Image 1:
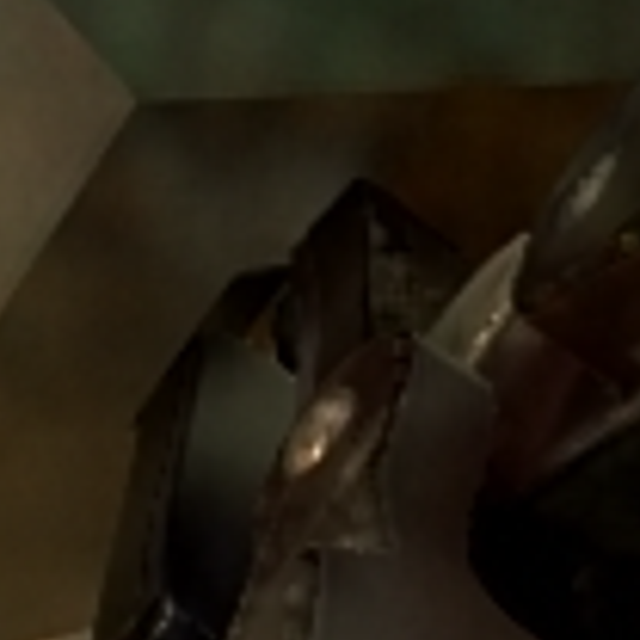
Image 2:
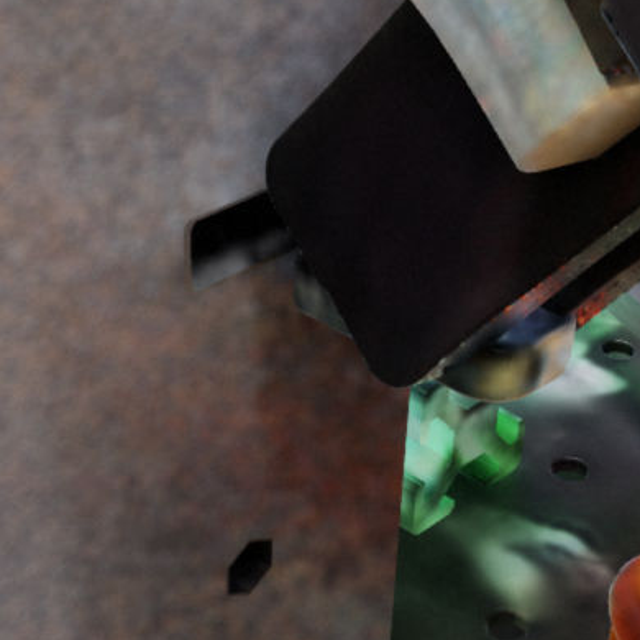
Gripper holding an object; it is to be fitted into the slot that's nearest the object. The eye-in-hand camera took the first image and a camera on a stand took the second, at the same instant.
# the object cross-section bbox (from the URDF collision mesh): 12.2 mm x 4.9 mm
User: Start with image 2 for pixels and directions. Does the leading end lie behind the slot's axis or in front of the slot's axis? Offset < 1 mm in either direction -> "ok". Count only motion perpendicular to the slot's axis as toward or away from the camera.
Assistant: behind
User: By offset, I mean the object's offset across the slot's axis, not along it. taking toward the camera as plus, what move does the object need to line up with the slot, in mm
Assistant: +9 mm
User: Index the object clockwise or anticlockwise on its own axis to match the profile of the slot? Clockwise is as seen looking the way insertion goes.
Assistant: anticlockwise
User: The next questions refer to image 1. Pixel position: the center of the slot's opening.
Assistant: (210, 347)
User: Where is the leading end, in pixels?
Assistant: (319, 268)
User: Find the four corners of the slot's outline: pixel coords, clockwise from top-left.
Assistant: (233, 278), (290, 270), (188, 412), (130, 424)
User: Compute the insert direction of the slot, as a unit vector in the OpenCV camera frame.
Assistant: [-0.62, -0.68, 0.40]
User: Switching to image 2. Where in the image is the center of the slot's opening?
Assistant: (252, 232)
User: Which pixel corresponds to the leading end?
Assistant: (323, 254)
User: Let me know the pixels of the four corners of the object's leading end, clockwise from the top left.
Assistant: (281, 246), (366, 212), (362, 262), (279, 298)
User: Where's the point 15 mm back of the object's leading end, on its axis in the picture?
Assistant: (458, 319)
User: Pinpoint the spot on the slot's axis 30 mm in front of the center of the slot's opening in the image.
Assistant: (550, 377)
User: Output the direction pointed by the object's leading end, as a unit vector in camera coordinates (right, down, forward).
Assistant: [-0.77, -0.40, 0.49]
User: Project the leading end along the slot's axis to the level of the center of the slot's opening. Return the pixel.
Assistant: (315, 250)
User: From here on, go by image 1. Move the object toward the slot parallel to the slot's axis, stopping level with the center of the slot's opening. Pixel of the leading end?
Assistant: (310, 258)
